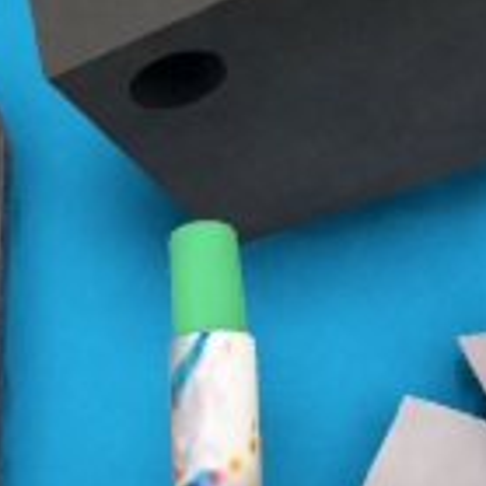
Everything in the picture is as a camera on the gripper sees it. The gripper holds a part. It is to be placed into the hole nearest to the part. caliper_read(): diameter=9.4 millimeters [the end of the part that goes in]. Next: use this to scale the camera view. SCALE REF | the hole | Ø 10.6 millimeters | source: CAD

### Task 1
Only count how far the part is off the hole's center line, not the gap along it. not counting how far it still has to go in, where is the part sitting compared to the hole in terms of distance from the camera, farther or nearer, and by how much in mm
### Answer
farther, 2 mm
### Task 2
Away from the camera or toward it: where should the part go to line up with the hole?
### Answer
Toward it
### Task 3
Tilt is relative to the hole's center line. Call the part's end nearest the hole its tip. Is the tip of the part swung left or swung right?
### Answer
It's swung right.
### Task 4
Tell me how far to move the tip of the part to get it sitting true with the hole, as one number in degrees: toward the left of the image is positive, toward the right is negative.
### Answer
8°
